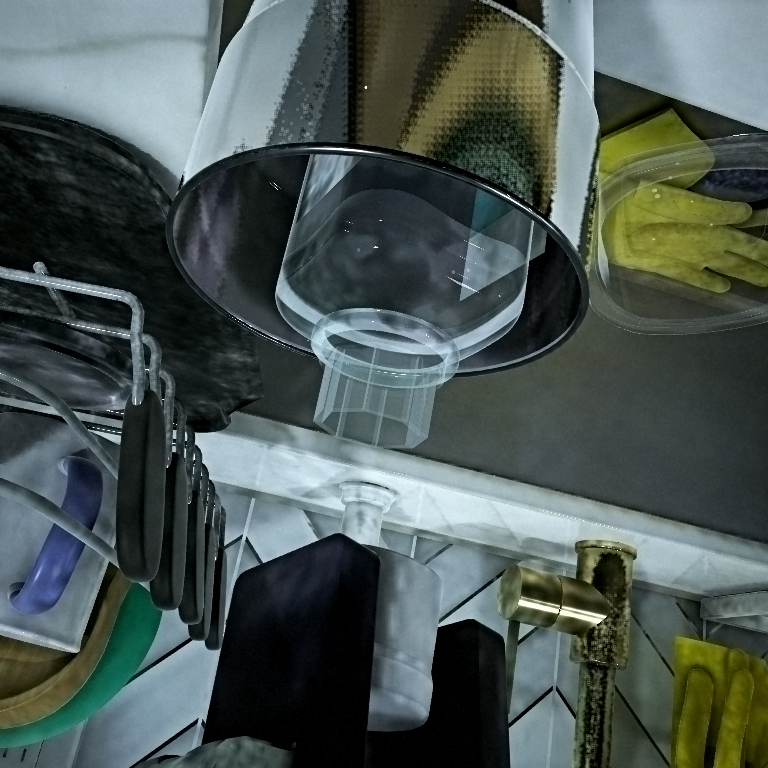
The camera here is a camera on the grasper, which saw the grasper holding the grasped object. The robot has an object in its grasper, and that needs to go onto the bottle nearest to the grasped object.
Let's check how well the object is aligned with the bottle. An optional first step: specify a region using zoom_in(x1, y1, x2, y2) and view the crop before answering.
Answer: zoom_in(260, 370, 530, 640)
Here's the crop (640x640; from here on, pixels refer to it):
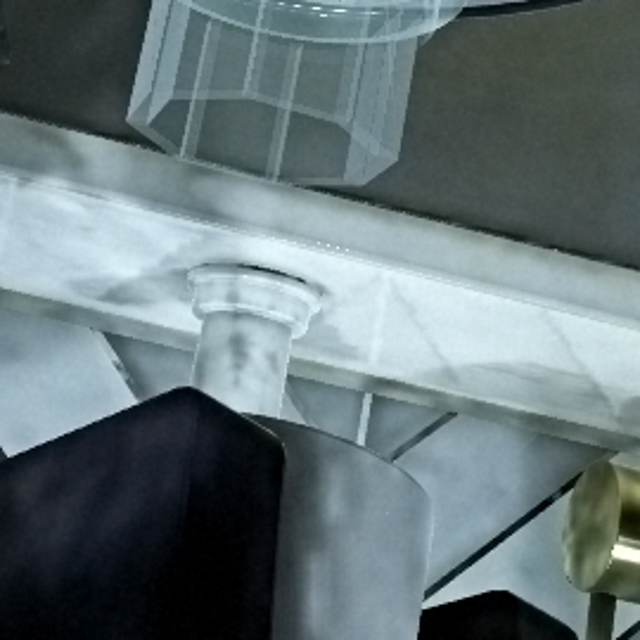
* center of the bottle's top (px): (260, 141)
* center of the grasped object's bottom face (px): (249, 487)
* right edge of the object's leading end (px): (433, 521)
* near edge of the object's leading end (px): (265, 412)
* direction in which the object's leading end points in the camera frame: [0.16, -0.81, 0.57]
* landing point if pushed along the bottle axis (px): (309, 152)
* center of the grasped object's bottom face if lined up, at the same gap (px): (196, 476)

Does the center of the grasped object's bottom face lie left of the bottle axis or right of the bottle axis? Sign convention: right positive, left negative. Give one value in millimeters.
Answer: 3

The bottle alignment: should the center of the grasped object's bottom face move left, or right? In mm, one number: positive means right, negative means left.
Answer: -3

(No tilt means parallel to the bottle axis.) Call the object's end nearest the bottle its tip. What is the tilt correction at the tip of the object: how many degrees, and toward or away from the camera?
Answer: 12° toward the camera

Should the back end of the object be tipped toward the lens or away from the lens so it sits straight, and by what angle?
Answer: Away from the lens, 12°
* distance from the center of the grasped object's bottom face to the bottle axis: 3 mm
